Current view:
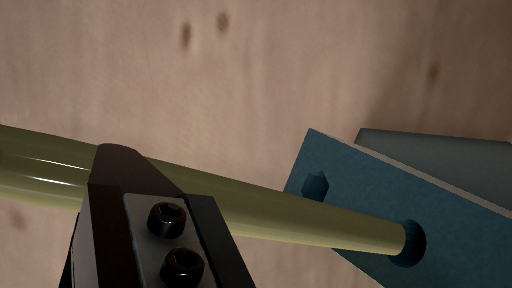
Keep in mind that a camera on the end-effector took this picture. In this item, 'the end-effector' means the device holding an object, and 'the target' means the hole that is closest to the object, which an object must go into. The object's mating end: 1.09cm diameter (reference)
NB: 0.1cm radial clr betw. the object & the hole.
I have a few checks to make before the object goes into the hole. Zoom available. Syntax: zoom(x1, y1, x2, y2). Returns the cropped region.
zoom(270, 48, 510, 288)
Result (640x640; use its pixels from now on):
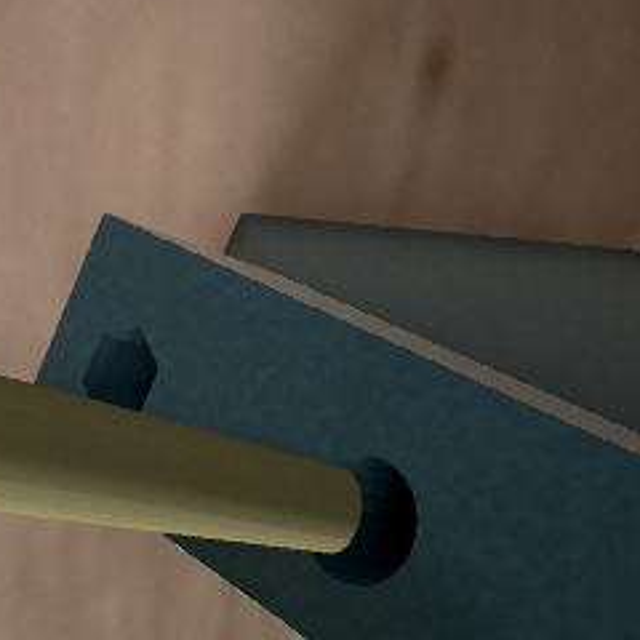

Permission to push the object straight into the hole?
Not yet. Swing the object's back end 19° towards the camera, pivoting on its leading end. Shift the object 1.9 mm towards the camera. Then push it straight in.

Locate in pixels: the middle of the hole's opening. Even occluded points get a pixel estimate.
[358, 519]

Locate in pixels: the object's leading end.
[334, 509]

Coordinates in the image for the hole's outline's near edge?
[417, 530]

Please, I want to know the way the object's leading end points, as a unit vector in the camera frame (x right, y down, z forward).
[0.92, 0.22, 0.31]

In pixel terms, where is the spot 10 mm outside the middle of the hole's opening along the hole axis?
[297, 507]

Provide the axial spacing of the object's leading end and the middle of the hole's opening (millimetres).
1.6 mm

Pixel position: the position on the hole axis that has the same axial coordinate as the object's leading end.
[349, 517]

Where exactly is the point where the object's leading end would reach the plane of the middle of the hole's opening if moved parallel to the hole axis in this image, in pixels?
[343, 511]

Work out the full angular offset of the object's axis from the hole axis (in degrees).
19°
